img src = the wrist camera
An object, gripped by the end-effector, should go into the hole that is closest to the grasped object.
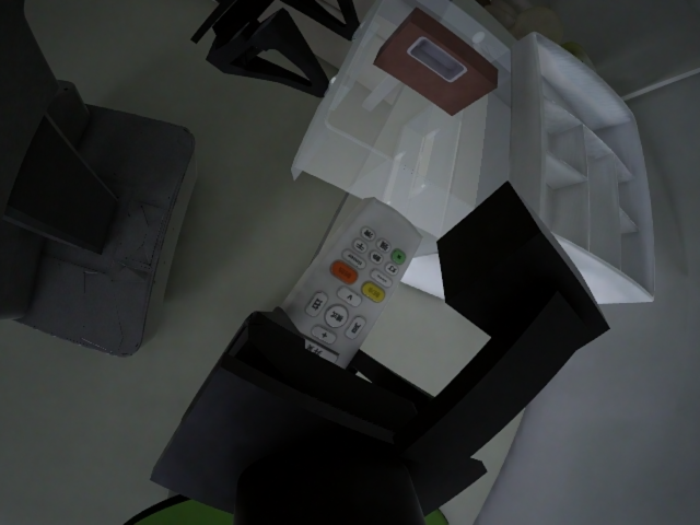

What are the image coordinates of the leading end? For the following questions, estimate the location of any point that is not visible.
(396, 214)
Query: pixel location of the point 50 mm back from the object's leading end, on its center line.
(347, 287)
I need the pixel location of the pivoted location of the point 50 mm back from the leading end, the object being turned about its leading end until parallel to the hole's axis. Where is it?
(371, 297)
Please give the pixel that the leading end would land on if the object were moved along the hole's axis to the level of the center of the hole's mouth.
(437, 60)
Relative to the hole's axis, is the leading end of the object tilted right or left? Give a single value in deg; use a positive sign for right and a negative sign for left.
16.7
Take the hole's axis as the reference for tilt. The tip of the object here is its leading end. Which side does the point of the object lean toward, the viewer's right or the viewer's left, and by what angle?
The viewer's right, 16.7°
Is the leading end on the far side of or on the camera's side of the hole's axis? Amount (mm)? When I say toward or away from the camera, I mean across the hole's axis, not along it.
camera's side, 0.4 mm
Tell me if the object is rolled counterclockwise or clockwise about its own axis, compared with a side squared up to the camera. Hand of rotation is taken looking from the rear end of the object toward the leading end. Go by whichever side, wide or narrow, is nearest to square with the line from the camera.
clockwise
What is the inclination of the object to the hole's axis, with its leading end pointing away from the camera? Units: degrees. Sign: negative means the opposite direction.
-9.3
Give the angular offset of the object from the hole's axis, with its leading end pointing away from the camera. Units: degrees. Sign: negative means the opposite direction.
-9.3
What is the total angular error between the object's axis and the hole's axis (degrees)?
19.0°
